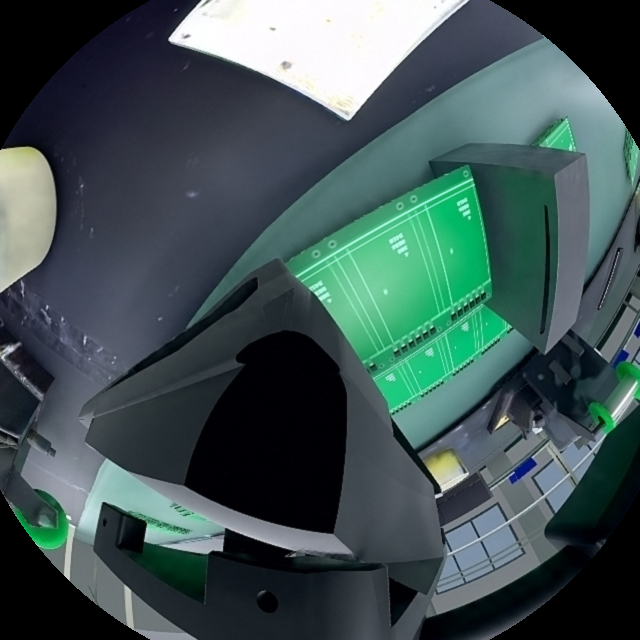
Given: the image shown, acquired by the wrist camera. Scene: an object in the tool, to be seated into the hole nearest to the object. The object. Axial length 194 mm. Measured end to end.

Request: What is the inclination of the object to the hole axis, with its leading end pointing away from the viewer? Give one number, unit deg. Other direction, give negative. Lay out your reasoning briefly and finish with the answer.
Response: Leading end at (485, 239)
50 mm back along its center line: (411, 285)
If it were straight, that would be at (412, 288)
The difference has a component of 0.8 px toward the viewer
At about 0.64 px/mm, that's 0.8 / 0.64 = 1.2 mm
Its tail end leans asin(1.2 / 50) = 1° that way, so its leading end points away from the viewer
Answer: 1
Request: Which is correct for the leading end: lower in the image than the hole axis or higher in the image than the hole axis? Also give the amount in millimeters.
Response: Higher, 36.3 mm
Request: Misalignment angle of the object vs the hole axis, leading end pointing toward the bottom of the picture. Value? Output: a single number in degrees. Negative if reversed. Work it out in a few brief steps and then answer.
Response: Leading end at (485, 239)
50 mm back along its center line: (411, 285)
If it were straight, that would be at (412, 288)
The difference has a component of 2.2 px toward the top of the picture
At about 2.12 px/mm, that's 2.2 / 2.12 = 1.0 mm
Its tail end leans asin(1.0 / 50) = 1° that way, so its leading end points toward the bottom of the picture
Answer: 1
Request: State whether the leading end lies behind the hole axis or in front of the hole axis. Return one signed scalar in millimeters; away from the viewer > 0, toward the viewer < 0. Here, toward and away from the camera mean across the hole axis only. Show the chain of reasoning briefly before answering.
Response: Leading end at (485, 239), hole at (546, 281)
Gap along the axis ≈ 11.0 mm
Pushed straight in, it lands at (497, 230)
Its miss has a component of 11.0 px away from the viewer
Scale that way ≈ 1.14 px/mm
Offset = 11.0 / 1.14 = 9.6 mm
Answer: 9.6
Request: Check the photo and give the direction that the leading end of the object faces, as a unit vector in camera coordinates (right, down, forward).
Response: [0.85, -0.51, -0.10]
